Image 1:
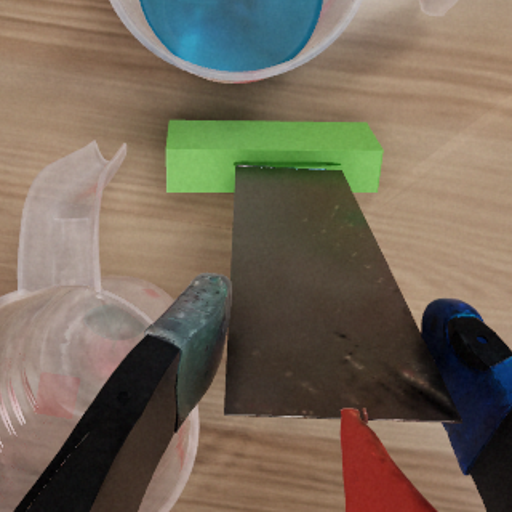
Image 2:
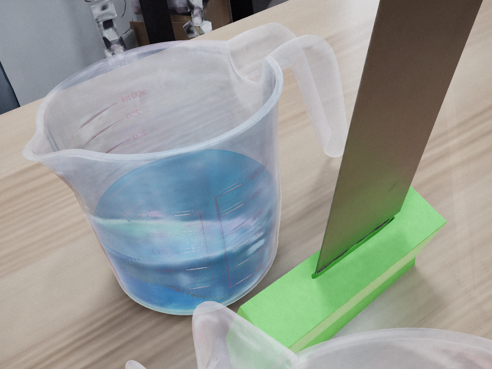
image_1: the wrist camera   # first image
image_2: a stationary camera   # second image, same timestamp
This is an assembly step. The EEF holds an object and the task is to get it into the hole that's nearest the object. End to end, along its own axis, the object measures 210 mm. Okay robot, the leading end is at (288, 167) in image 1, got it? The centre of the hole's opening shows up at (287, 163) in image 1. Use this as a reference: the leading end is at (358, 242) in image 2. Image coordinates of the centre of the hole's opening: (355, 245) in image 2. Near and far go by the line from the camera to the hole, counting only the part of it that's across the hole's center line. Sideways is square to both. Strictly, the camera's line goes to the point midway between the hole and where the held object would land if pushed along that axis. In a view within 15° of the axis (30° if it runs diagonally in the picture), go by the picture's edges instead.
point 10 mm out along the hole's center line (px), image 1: (290, 175)
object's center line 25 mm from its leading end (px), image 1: (294, 187)
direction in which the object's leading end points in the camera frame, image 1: [-0.06, -0.24, 0.97]
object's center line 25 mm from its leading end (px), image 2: (373, 198)
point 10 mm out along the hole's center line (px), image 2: (364, 232)
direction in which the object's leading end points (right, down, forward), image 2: [-0.05, 0.64, 0.76]
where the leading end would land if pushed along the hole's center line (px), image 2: (356, 246)
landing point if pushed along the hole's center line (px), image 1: (287, 164)

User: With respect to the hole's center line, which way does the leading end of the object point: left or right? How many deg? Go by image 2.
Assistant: 9.9° right

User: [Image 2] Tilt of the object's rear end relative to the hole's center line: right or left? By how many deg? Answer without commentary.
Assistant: 9.9° left
